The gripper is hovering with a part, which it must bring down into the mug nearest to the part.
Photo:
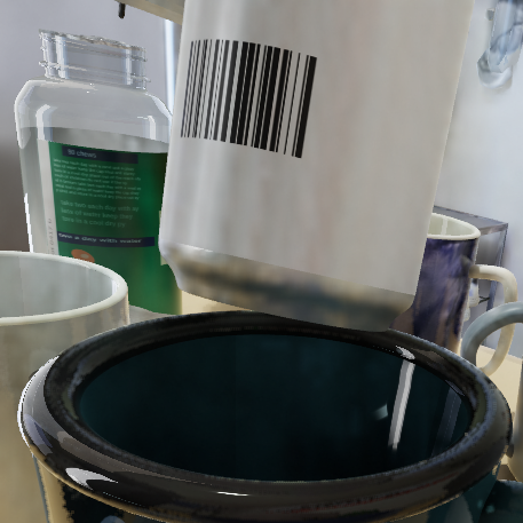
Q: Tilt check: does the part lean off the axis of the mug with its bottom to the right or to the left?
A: left

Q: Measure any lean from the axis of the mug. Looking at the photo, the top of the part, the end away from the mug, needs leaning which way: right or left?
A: left

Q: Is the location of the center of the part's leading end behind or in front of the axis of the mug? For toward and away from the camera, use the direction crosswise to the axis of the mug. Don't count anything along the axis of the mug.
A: behind

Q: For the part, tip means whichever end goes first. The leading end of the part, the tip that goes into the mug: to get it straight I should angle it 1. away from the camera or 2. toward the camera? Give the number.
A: 1

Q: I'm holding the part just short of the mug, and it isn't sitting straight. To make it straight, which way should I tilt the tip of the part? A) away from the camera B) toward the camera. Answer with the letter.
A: A

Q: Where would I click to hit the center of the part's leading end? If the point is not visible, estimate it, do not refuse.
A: [286, 309]

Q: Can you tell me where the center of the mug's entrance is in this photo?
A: [286, 378]

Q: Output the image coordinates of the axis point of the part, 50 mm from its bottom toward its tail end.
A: [327, 65]

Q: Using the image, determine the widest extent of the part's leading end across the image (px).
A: 217 px

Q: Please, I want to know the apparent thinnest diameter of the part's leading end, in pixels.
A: 15 px

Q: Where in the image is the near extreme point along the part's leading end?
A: [289, 318]

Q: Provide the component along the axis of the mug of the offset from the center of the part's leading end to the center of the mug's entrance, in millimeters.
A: 15 mm

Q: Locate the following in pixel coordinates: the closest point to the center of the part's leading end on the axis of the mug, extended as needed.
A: [289, 315]

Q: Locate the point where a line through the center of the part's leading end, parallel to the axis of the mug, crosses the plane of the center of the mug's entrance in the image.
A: [283, 371]

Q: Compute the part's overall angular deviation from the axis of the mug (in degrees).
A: 15.3°
